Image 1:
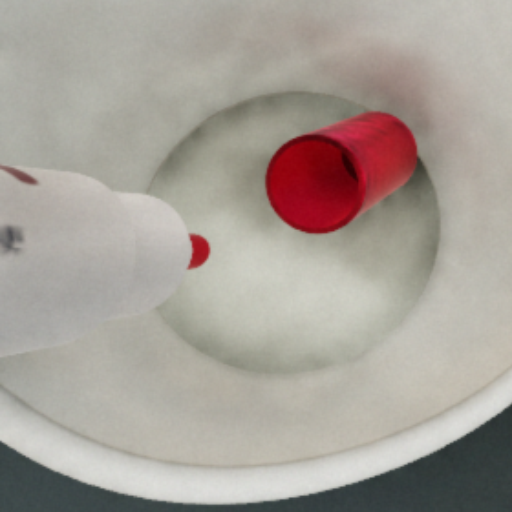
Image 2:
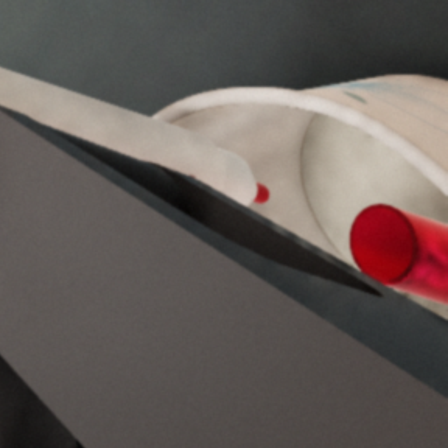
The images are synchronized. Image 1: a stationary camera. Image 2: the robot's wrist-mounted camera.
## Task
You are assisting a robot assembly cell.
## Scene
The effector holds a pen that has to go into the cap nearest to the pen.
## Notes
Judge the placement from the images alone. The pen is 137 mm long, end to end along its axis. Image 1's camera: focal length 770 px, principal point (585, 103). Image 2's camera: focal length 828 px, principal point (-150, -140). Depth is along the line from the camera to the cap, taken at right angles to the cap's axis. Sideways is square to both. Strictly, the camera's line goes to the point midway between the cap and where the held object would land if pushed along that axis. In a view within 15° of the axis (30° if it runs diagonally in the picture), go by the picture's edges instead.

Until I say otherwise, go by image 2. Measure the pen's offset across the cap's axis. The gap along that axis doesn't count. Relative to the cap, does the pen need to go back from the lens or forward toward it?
Forward toward the lens, 2 mm.

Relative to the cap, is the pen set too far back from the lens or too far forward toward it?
Too far back from the lens, 2 mm.

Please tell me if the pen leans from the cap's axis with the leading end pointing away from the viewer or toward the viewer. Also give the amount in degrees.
15 degrees away

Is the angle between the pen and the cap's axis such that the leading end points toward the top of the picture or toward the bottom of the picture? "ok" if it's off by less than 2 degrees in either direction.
ok

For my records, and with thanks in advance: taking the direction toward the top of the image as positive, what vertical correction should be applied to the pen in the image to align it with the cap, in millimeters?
-2 mm

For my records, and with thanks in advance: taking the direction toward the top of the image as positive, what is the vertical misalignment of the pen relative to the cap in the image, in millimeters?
+2 mm
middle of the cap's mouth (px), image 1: (314, 184)
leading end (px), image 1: (198, 251)
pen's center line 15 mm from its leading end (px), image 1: (117, 254)
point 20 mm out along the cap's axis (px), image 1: (252, 217)
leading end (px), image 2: (263, 194)
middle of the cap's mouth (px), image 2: (381, 243)
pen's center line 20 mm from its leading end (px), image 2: (203, 176)
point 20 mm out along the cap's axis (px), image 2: (305, 218)
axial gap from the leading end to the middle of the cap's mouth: 29 mm
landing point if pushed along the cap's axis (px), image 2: (375, 231)
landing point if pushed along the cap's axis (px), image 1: (302, 195)
